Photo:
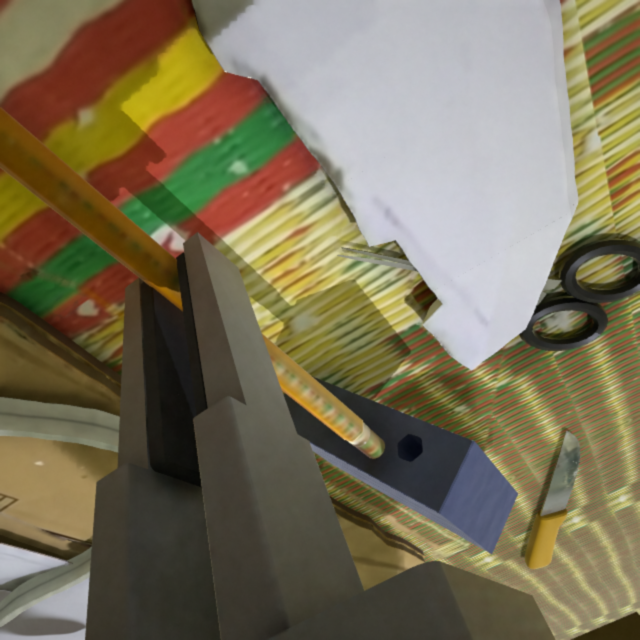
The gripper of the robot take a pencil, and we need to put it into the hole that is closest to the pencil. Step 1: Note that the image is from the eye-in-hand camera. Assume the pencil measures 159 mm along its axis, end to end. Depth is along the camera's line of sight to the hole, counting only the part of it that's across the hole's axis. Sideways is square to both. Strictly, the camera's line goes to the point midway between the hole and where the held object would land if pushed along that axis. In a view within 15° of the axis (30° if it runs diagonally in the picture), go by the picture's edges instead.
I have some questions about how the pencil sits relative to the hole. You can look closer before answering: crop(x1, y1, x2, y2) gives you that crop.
crop(340, 370, 470, 500)
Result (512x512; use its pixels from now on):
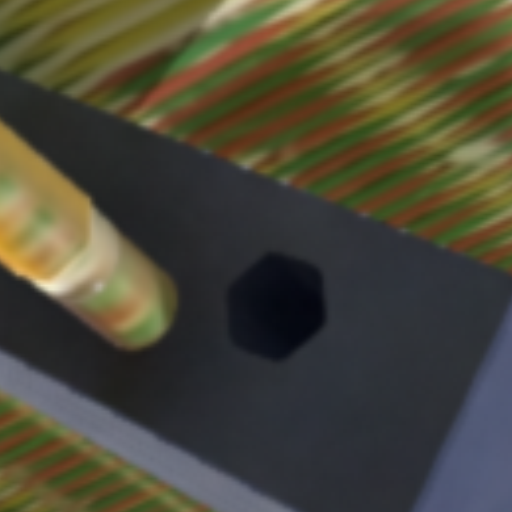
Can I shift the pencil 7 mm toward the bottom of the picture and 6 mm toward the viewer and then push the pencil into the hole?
Not yet. That move goes the wrong way. Swing the pencil's back end 6° toward the viewer, pivoting on its leading end. Move the pencil 7 mm toward the top of the picture and 6 mm toward the viewer. Then guide it straight in.
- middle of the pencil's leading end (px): (146, 313)
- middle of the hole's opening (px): (275, 306)
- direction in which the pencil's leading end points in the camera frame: [0.58, 0.57, 0.58]
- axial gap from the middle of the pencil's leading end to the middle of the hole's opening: 3 mm
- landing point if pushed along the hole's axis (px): (165, 329)
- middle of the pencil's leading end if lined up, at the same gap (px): (257, 289)
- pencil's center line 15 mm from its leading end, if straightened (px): (55, 238)
